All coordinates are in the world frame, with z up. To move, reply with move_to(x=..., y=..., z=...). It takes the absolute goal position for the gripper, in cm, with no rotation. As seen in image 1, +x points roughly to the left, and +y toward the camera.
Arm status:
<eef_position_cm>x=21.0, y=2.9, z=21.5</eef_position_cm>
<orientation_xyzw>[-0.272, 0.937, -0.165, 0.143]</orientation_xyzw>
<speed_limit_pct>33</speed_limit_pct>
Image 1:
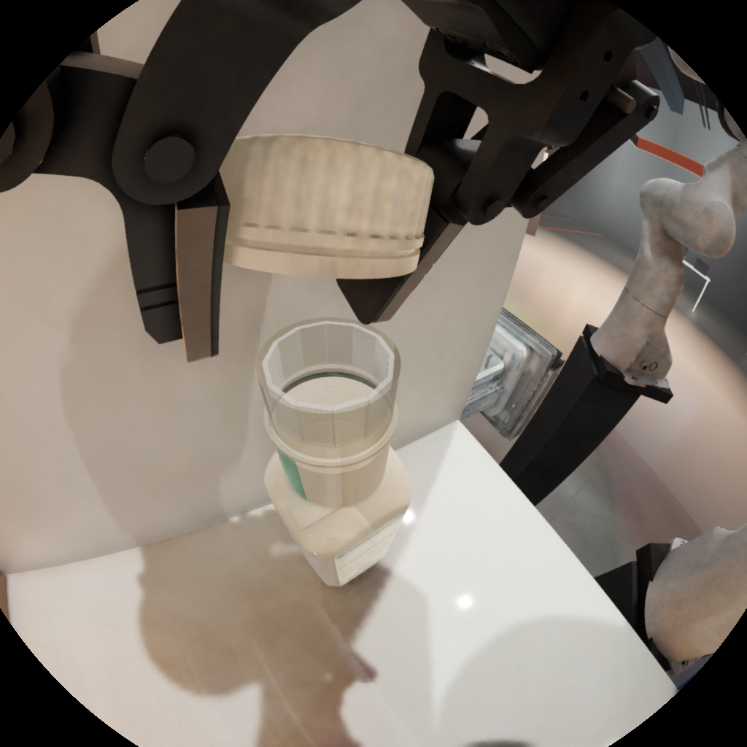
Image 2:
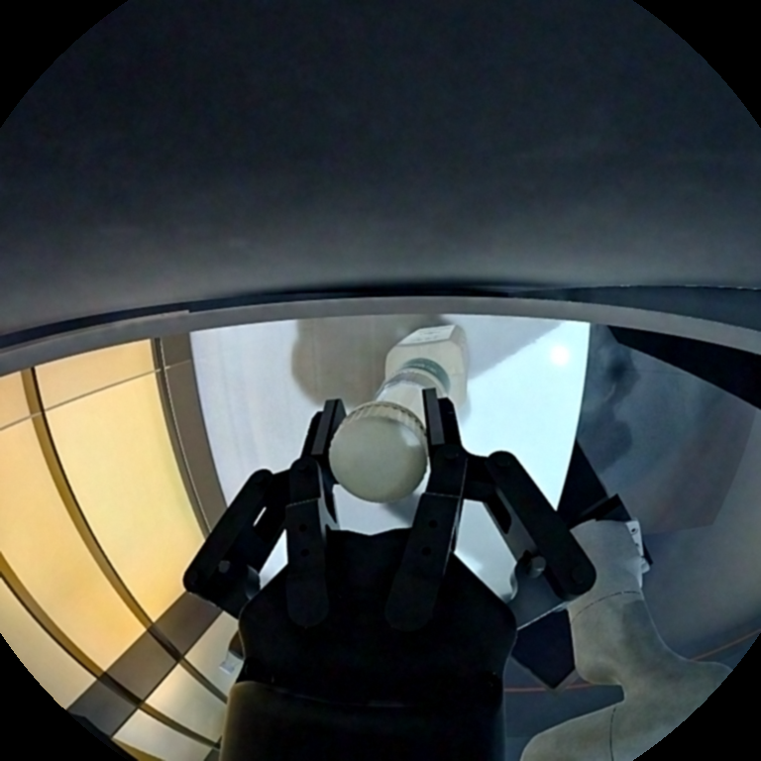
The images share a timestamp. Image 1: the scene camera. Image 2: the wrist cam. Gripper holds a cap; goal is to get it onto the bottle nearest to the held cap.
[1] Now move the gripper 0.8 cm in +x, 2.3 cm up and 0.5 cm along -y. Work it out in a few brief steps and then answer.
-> Now at x=21.0, y=2.9, z=21.5
Move by x=0.8, y=-0.5, z=2.3
x: 21.0 + 0.8 = 21.8
y: 2.9 - 0.5 = 2.4
z: 21.5 + 2.3 = 23.8
Answer: move_to(x=21.8, y=2.4, z=23.8)
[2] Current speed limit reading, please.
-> 33%
